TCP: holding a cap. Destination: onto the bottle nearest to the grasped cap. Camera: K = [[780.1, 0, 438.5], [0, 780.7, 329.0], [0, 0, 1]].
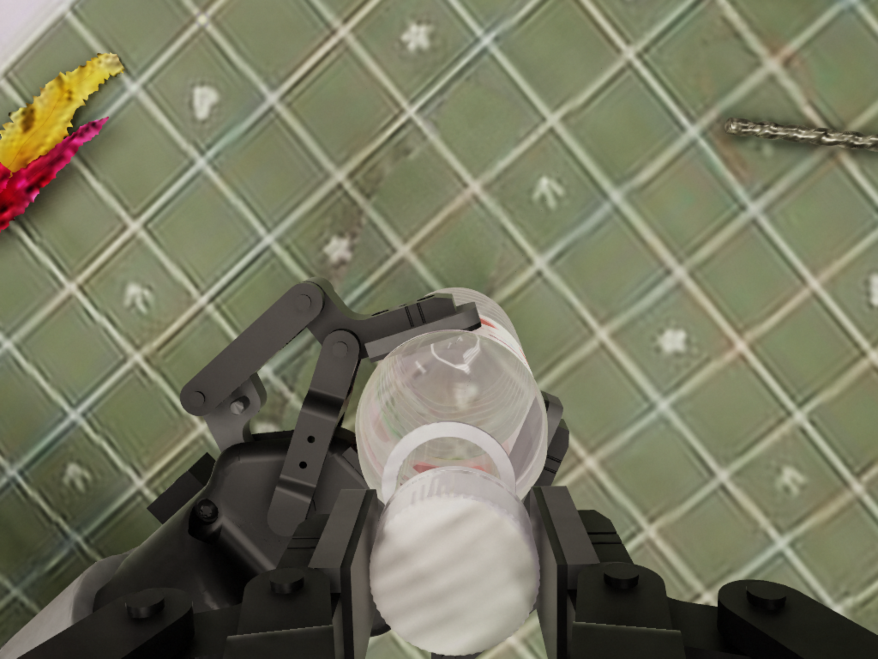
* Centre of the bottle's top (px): (448, 487)
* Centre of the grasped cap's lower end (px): (454, 541)
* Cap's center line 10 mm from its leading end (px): (454, 563)
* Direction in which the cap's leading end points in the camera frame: [0.02, -0.15, 0.99]
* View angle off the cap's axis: 24°
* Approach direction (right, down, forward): [0.03, -0.15, 0.99]
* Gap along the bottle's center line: 3.72 cm
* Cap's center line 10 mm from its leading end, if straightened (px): (454, 563)
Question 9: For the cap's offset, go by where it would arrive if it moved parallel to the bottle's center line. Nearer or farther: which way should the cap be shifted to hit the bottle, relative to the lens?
Farther
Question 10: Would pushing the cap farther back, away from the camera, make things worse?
No
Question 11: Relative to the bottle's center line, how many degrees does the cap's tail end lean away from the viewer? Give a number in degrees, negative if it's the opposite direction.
0
